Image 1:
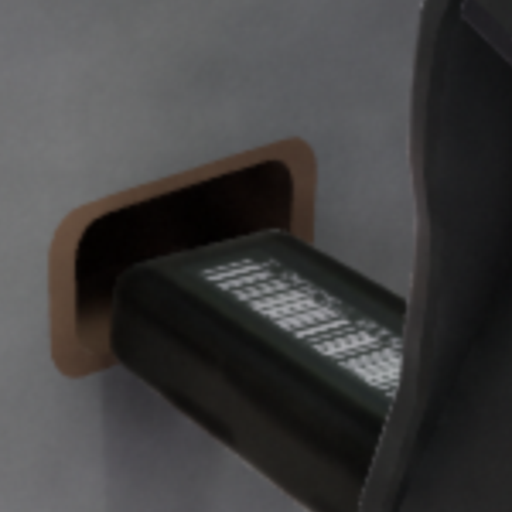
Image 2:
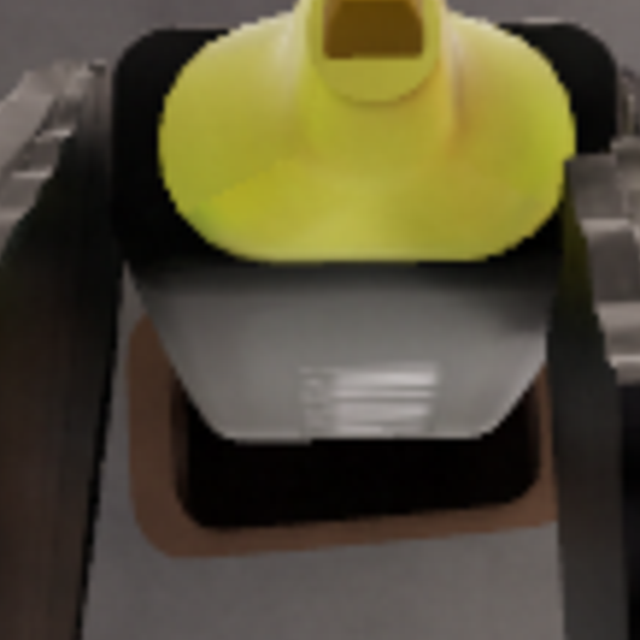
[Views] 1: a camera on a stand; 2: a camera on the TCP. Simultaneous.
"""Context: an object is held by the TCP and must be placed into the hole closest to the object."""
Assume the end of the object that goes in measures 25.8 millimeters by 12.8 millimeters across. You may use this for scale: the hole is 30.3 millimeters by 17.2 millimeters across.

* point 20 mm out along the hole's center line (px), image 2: (350, 372)
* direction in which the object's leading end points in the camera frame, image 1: [-0.61, -0.46, 0.65]
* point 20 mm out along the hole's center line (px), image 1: (301, 327)
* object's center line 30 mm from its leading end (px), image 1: (364, 403)
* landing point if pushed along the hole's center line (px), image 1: (184, 283)
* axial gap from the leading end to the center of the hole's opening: 1.6 mm
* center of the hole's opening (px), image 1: (186, 256)
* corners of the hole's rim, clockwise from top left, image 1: (74, 223), (294, 151), (289, 286), (76, 363)

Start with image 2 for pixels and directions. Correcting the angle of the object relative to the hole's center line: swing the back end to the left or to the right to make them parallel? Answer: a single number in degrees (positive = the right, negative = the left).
-1

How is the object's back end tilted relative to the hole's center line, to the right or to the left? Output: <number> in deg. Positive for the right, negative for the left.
1
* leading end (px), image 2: (355, 365)
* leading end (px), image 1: (192, 289)

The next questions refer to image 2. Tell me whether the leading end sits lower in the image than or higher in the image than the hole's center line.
higher

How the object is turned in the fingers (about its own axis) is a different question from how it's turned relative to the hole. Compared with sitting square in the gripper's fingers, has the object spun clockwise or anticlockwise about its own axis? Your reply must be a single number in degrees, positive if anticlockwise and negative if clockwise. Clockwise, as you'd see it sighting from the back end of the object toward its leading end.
1

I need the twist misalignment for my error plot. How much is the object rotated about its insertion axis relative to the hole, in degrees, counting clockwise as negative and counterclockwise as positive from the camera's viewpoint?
-4°
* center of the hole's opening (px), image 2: (354, 410)
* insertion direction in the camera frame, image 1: [-0.63, -0.45, 0.64]
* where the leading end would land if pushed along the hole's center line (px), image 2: (355, 369)
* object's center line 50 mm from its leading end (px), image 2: (362, 234)

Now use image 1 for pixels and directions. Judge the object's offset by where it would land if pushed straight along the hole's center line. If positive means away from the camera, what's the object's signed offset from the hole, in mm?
+1.9 mm

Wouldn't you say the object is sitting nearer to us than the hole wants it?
No
